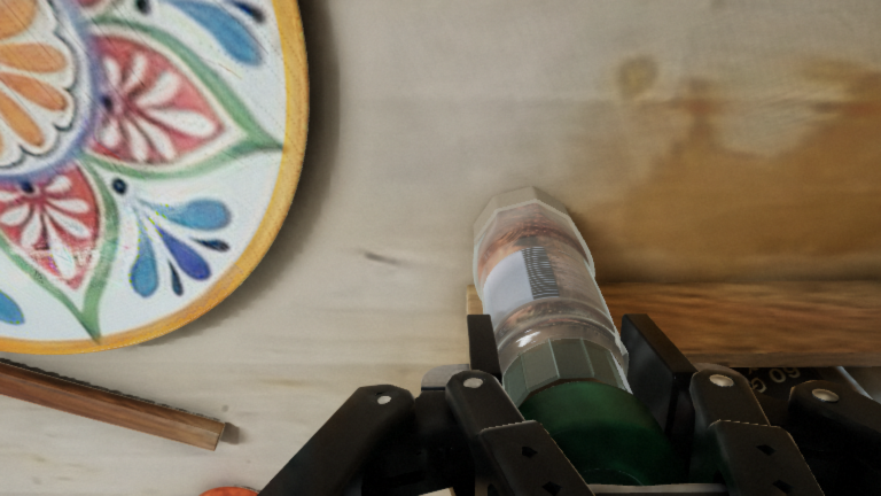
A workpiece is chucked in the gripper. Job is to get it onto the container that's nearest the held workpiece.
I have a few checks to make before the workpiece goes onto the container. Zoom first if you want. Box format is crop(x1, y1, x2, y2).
crop(430, 256, 670, 496)
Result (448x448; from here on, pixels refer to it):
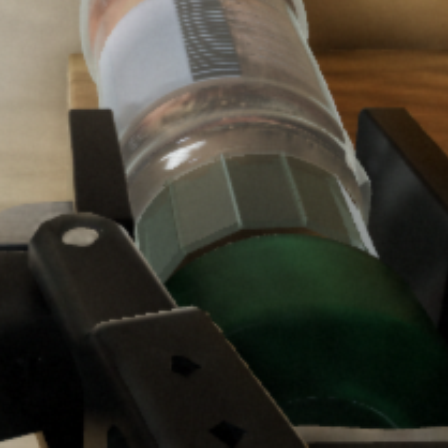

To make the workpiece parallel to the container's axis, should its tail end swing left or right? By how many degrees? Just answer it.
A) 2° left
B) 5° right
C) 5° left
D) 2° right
A

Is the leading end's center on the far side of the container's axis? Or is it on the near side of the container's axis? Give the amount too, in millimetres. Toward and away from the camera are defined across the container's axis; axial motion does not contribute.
Near side, 1.8 mm

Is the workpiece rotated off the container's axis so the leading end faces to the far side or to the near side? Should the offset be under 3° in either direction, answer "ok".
Far side

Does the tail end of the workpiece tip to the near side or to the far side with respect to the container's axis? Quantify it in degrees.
Near side, 9°
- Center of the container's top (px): (265, 312)
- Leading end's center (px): (277, 363)
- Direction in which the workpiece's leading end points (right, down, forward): [0.02, -0.33, 0.94]
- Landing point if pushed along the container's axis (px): (261, 303)
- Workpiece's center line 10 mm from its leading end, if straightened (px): (295, 428)
